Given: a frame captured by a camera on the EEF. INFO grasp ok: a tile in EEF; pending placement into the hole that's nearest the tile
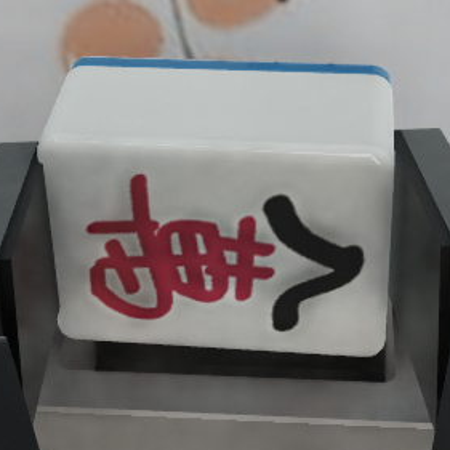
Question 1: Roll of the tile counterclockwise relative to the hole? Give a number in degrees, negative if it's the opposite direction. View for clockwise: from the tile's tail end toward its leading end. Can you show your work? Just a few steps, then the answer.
Across its leading end, its midline runs from (75, 290) to (381, 307)
Matched to the hole, that would run from (75, 292) to (381, 304)
So it's rolled about 1° clockwise
So: -1
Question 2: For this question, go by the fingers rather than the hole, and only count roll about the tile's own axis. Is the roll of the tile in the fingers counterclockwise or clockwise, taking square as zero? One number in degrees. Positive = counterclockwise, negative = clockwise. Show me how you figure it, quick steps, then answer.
Across its leading end, its midline runs from (75, 290) to (381, 307)
Square in the fingers, that would run from (72, 303) to (380, 294)
So it's rolled about 7° clockwise
So: -7
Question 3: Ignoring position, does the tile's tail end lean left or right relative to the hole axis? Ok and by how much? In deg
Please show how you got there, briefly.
Leading end at (226, 298)
30 mm back along its center line: (220, 114)
If it were straight, that would be at (219, 112)
The difference has a component of 1.3 px right
At about 7.94 px/mm, that's 1.3 / 7.94 = 0.2 mm
Its tail end leans asin(0.2 / 30) = 0° that way
So: 0 deg
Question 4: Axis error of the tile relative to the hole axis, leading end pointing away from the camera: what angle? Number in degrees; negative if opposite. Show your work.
If it were straight, the tile would be seen about 50° from end-on
It's seen about 49° from end-on
Its tail end leans 50 - 49 = 1° closer to the camera, so its leading end points farther from the camera
So: +1
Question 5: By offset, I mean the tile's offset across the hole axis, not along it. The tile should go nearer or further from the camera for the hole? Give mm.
Nearer, 1.5 mm.
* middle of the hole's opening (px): (229, 317)
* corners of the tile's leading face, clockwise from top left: (90, 242), (381, 257), (382, 363), (58, 343)
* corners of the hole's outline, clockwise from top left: (86, 261), (389, 270), (396, 383), (55, 369)
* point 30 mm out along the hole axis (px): (223, 132)
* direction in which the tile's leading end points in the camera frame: [0.04, 0.87, 0.49]
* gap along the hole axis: 2.0 mm
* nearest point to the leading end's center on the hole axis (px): (229, 306)
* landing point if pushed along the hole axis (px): (226, 310)
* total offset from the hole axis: 1.6 mm
